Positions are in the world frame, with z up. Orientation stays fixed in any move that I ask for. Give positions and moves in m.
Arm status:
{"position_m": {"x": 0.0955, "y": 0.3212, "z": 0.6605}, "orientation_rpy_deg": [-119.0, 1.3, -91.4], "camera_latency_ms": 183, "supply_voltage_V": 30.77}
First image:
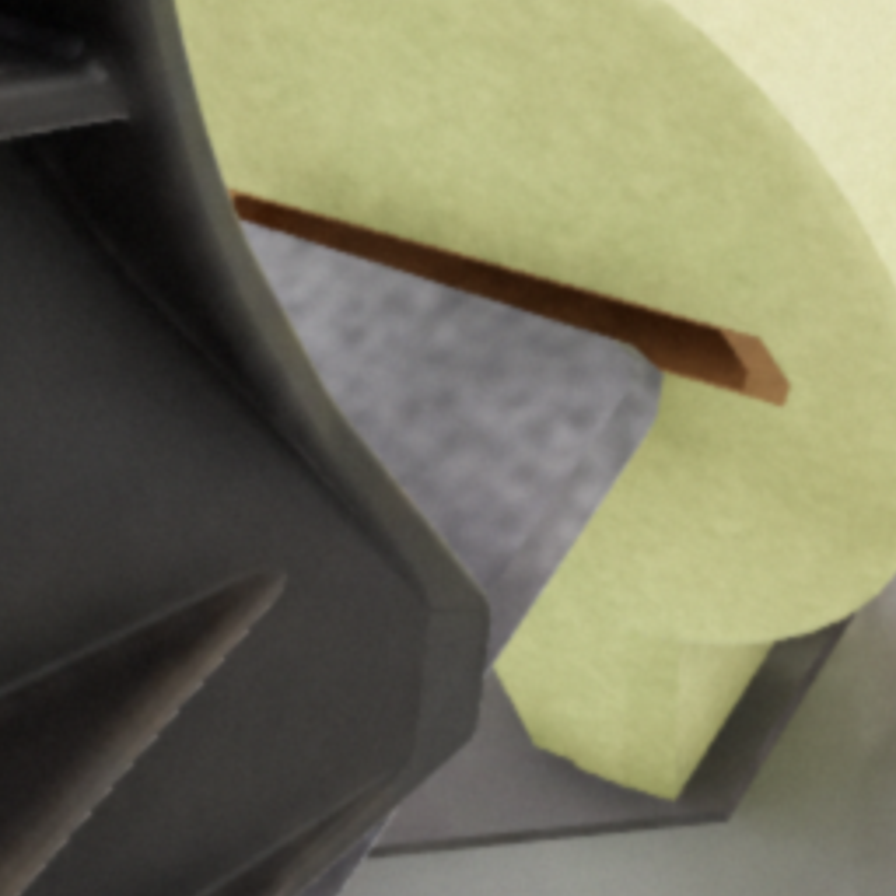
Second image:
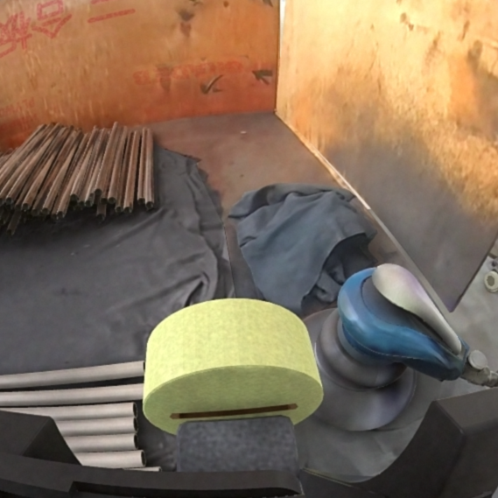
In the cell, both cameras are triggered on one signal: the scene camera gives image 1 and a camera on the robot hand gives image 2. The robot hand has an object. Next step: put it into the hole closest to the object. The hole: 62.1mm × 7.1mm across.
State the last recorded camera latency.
183 ms
